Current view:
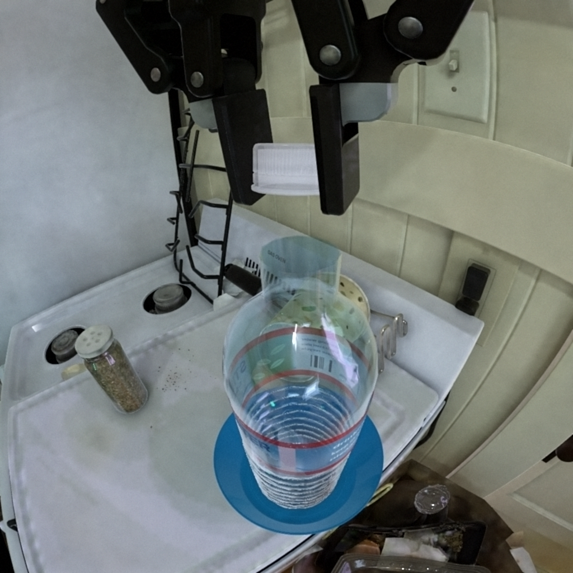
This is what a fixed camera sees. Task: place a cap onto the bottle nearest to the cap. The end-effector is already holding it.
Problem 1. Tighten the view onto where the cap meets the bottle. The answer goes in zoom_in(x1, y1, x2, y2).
zoom_in(200, 90, 400, 290)
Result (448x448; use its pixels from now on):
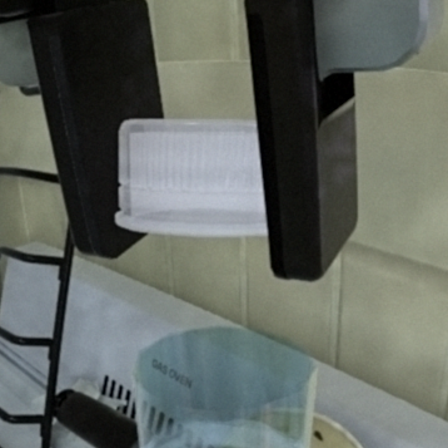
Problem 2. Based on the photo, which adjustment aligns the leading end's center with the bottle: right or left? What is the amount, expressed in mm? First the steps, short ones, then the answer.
Leading end at [212, 219], bottle at [223, 362]
Gap along the axis ≈ 15.1 mm
Pushed straight on, it lands at [214, 313]
Its miss has a component of 7.6 px left
Scale that way ≈ 6.9 px/mm
Offset = 7.6 / 6.9 = 1.1 mm
=> right, 1.1 mm
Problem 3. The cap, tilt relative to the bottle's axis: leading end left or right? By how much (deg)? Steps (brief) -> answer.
Leading end at [212, 219]
10 mm back along its center line: [213, 153]
If it were straight, that would be at [210, 153]
The difference has a component of 2.9 px right
At about 6.99 px/mm, that's 2.9 / 6.99 = 0.4 mm
Its top leans asin(0.4 / 10) = 2° that way, so its leading end points left
=> left, 2°
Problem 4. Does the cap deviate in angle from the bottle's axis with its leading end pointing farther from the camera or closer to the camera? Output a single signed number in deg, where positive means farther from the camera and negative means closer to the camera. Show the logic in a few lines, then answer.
If it were straight, the cap would be seen about 76° from end-on
It's seen about 81° from end-on
Its top leans 81 - 76 = 5° farther from the camera, so its leading end points closer to the camera
=> -5
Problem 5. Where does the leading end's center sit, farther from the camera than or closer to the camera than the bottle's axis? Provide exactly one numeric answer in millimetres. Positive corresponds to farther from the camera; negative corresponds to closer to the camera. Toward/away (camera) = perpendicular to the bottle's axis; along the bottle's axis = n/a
16.9
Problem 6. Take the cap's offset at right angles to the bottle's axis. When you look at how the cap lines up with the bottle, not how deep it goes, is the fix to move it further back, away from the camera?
No
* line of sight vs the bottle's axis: 63°
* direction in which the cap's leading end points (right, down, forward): [-0.01, 0.87, 0.48]
